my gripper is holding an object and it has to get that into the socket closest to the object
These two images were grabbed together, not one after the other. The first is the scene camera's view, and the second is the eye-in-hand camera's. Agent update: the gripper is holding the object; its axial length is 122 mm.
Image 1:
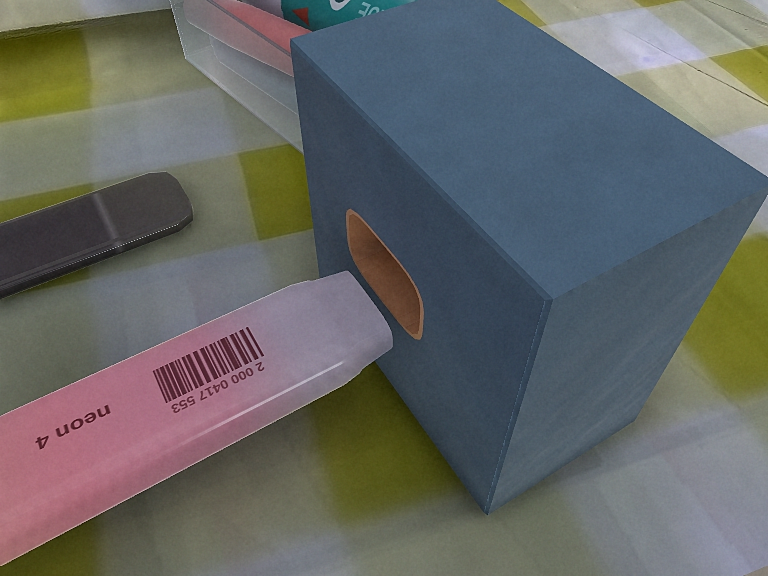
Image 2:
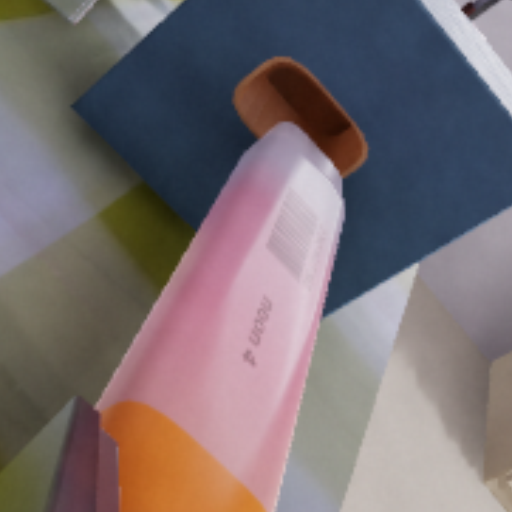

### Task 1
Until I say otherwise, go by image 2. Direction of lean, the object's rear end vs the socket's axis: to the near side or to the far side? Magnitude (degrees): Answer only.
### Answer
far side, 1°
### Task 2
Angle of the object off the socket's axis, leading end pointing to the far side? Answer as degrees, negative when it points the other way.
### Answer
-1
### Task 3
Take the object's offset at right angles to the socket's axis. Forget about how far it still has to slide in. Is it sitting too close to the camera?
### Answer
No
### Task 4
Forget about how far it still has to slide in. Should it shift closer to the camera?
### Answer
Yes
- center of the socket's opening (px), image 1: [382, 273]
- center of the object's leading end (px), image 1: [368, 308]
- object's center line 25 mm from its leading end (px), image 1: [266, 358]
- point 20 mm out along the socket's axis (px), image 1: [304, 309]
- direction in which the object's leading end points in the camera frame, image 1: [0.86, -0.41, 0.30]
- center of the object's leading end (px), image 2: [303, 160]
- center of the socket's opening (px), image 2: [300, 125]
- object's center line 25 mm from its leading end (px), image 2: [280, 218]
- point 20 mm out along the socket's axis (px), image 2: [286, 163]
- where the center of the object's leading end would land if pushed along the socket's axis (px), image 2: [307, 147]
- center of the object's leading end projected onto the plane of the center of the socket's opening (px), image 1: [394, 295]
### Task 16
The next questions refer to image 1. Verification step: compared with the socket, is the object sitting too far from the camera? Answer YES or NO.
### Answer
NO
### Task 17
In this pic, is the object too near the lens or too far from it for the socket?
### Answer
Too near
